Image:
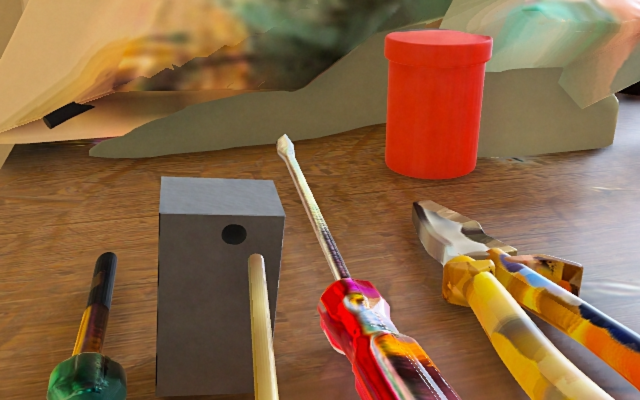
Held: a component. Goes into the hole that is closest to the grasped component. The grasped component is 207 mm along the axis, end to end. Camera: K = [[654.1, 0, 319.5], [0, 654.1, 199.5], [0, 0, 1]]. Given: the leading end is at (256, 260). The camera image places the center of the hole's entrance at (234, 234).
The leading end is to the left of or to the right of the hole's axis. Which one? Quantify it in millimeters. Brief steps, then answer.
Leading end at (256, 260), hole at (234, 234)
Gap along the axis ≈ 22.8 mm
Pushed straight in, it lands at (248, 225)
Its miss has a component of 15.5 px right
Scale that way ≈ 3.24 px/mm
Offset = 15.5 / 3.24 = 4.8 mm
So: Right, 4.8 mm

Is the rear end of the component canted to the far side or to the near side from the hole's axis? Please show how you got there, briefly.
If it were straight, the component would be seen about 29° from end-on
It's seen about 25° from end-on
Its rear end leans 29 - 25 = 4° to the near side, so its leading end points to the far side
So: Near side

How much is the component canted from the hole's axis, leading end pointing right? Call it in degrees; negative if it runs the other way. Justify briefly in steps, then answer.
Leading end at (256, 260)
50 mm back along its center line: (251, 360)
If it were straight, that would be at (281, 371)
The difference has a component of 26.9 px left
At about 4.82 px/mm, that's 26.9 / 4.82 = 5.6 mm
Its rear end leans asin(5.6 / 50) = 6° that way, so its leading end points right
So: 6

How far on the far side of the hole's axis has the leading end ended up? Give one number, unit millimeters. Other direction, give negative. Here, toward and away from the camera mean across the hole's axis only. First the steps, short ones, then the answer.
Leading end at (256, 260), hole at (234, 234)
Gap along the axis ≈ 22.8 mm
Pushed straight in, it lands at (248, 225)
Its miss has a component of 5.6 px to the near side
Scale that way ≈ 2.89 px/mm
Offset = 5.6 / 2.89 = 1.9 mm
So: -1.9
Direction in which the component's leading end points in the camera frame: [-0.07, -0.33, 0.94]
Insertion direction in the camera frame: [-0.19, -0.38, 0.90]
